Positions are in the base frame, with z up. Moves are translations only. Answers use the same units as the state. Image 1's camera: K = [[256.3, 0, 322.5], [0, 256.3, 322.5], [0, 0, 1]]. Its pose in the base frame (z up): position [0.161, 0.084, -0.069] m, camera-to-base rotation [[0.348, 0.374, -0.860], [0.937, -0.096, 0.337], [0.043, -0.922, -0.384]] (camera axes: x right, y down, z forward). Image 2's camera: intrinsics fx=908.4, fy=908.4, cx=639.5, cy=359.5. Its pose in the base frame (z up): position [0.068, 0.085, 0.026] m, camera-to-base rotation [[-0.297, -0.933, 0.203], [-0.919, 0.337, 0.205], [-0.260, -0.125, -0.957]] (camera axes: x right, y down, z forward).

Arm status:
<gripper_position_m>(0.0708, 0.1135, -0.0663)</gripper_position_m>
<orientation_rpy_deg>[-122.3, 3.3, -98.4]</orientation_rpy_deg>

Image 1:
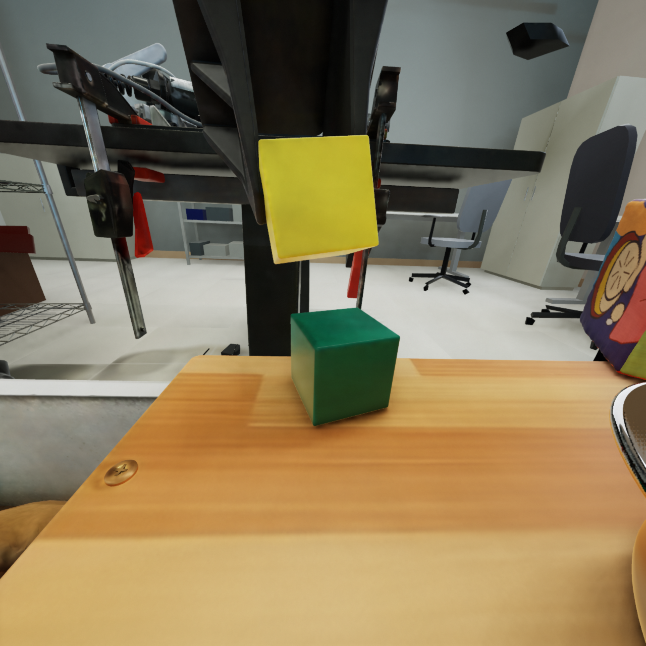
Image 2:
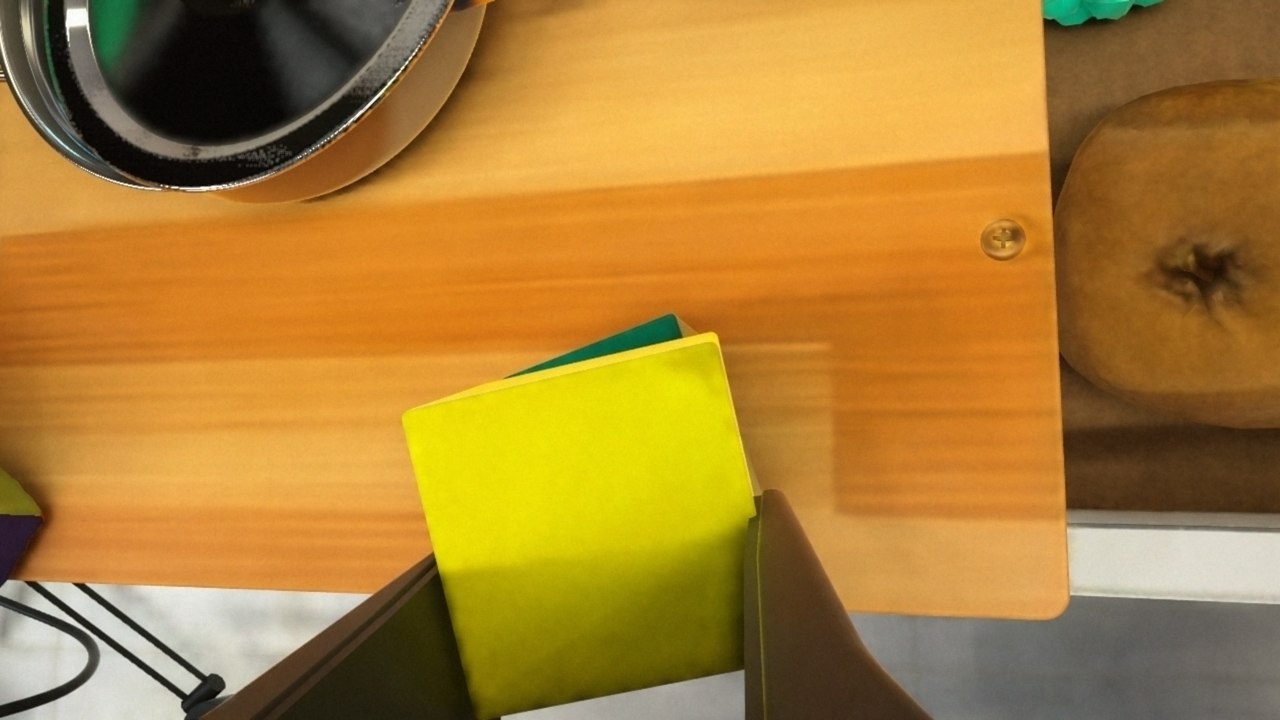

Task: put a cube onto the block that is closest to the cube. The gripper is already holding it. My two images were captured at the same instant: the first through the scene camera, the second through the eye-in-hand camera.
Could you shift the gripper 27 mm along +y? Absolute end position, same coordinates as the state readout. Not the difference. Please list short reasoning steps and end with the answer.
Now at (0.0708, 0.1135, -0.0663)
Move by (0.0000, 0.0270, 0.0000)
x: 0.0708 + 0.0000 = 0.0708
y: 0.1135 + 0.0270 = 0.1405
z: -0.0663 + 0.0000 = -0.0663
=> (0.0708, 0.1405, -0.0663)

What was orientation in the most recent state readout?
[-122.3, 3.3, -98.4]
